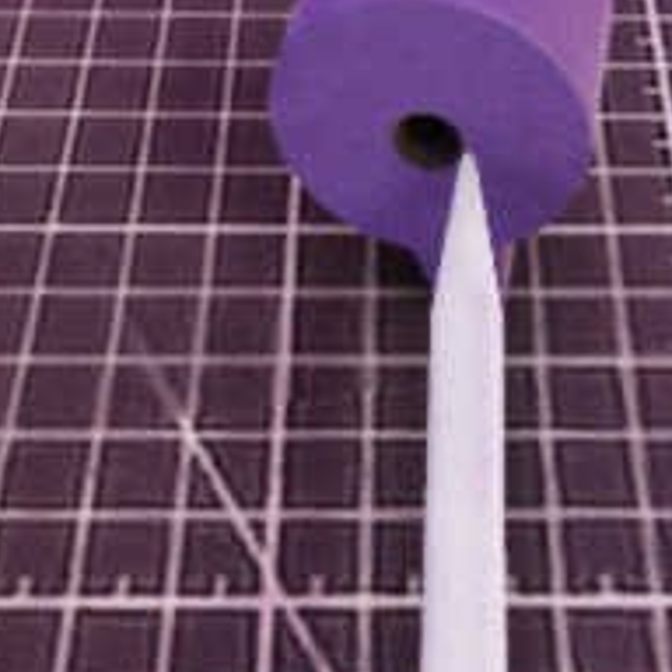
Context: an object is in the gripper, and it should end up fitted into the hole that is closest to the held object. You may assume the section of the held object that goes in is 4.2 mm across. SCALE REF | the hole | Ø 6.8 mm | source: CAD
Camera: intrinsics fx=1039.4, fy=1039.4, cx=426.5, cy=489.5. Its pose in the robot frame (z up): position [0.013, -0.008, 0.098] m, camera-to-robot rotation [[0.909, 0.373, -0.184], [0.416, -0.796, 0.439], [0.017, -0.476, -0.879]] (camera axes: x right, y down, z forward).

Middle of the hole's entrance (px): [427, 142]
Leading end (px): [467, 155]
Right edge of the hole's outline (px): [461, 151]
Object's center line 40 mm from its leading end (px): [465, 536]
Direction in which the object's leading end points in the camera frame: [0.02, -0.90, 0.44]
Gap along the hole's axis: 0.8 mm
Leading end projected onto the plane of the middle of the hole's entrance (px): [469, 149]

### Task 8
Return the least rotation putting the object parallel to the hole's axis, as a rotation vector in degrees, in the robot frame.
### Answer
[-2, -1, -9]

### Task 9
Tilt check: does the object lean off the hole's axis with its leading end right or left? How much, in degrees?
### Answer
Left, 9°

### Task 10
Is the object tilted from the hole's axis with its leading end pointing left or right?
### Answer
Left

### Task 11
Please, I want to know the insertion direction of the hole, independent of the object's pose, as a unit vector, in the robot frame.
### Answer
[-0.25, 0.97, 0.00]

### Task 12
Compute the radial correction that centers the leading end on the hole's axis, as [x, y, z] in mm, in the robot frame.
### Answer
[-4.0, -1.0, 0.2]

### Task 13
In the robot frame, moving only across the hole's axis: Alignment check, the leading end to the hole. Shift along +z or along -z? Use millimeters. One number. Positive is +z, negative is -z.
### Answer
0.2
